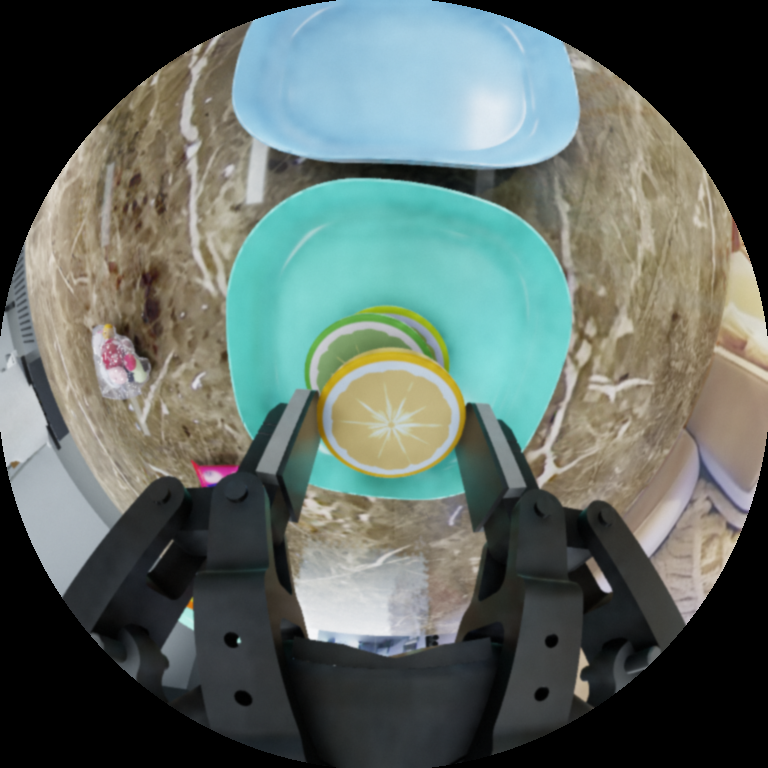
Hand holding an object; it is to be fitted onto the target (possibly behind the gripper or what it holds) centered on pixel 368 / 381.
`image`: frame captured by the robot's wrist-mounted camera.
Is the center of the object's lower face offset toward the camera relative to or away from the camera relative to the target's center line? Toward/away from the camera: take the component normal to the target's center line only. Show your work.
Leading end at (390, 412), target at (368, 381)
Gap along the axis ≈ 9.2 mm
Pushed straight on, it lands at (390, 399)
Its miss has a component of 15.7 px away from the camera
Scale that way ≈ 2.32 px/mm
Offset = 15.7 / 2.32 = 6.8 mm
So: away
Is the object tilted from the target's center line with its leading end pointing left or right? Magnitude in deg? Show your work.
Leading end at (390, 412)
10 mm back along its center line: (391, 428)
If it were straight, that would be at (390, 429)
The difference has a component of 0.6 px right
At about 3.09 px/mm, that's 0.6 / 3.09 = 0.2 mm
Its tail end leans asin(0.2 / 10) = 1° that way, so its leading end points left
So: left, 1 degree
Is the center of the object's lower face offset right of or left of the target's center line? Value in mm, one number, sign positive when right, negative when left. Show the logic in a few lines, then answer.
Leading end at (390, 412), target at (368, 381)
Gap along the axis ≈ 9.2 mm
Pushed straight on, it lands at (390, 399)
Its miss has a component of 23.5 px right
Scale that way ≈ 2.64 px/mm
Offset = 23.5 / 2.64 = 8.9 mm
So: 8.9
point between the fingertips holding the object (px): (391, 426)
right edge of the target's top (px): (435, 386)
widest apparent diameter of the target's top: 133 px
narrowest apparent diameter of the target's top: 118 px
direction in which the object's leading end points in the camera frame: [0.00, -0.44, 0.90]
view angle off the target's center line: 27 degrees
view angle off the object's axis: 32 degrees
